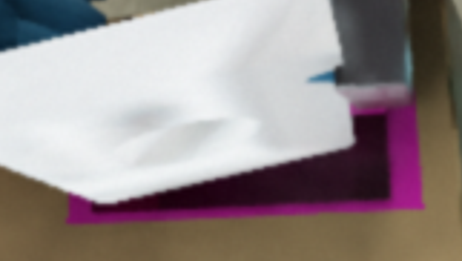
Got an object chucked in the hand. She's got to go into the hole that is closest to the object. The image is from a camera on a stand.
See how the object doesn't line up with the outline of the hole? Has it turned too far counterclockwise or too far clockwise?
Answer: counterclockwise
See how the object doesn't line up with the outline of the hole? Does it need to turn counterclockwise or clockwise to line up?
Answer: clockwise
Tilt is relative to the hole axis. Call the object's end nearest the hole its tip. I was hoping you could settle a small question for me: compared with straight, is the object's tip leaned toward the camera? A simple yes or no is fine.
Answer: No
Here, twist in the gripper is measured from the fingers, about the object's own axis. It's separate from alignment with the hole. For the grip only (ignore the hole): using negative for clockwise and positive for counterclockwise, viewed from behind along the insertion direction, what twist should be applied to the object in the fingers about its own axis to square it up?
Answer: -11°
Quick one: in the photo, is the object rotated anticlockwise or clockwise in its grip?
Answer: It's rotated anticlockwise in its grip.
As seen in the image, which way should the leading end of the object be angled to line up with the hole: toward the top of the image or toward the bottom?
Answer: top
